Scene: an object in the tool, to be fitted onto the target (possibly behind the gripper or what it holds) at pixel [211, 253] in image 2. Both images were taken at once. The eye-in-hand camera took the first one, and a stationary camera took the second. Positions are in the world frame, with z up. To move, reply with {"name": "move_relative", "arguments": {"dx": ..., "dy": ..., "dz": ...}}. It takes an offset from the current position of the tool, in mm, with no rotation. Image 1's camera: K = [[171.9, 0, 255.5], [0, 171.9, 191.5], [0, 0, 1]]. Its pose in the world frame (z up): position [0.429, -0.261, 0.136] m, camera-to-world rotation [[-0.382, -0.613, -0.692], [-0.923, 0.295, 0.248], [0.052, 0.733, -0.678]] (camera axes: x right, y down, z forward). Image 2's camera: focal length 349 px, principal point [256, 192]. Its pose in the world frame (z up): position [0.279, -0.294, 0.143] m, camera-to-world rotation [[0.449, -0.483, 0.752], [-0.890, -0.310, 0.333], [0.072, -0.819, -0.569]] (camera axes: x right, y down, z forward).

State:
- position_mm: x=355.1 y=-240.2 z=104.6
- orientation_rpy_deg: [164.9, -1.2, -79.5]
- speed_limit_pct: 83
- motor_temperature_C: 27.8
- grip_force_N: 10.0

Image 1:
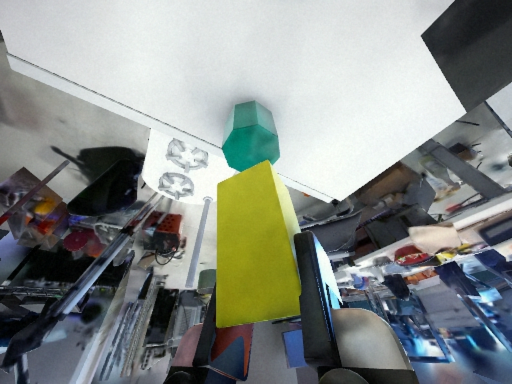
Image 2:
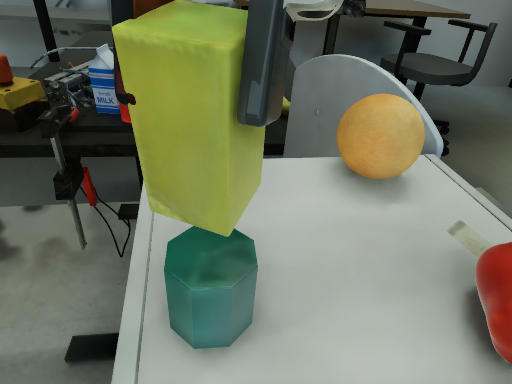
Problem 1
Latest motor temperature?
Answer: 27.8 C

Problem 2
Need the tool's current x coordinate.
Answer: 355.1

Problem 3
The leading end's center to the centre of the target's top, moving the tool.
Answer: {"name": "move_relative", "arguments": {"dx": 1.8, "dy": -0.2, "dz": -29.6}}

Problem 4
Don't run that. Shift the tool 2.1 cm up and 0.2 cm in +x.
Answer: {"name": "move_relative", "arguments": {"dx": 2.0, "dy": 0.0, "dz": 21.0}}
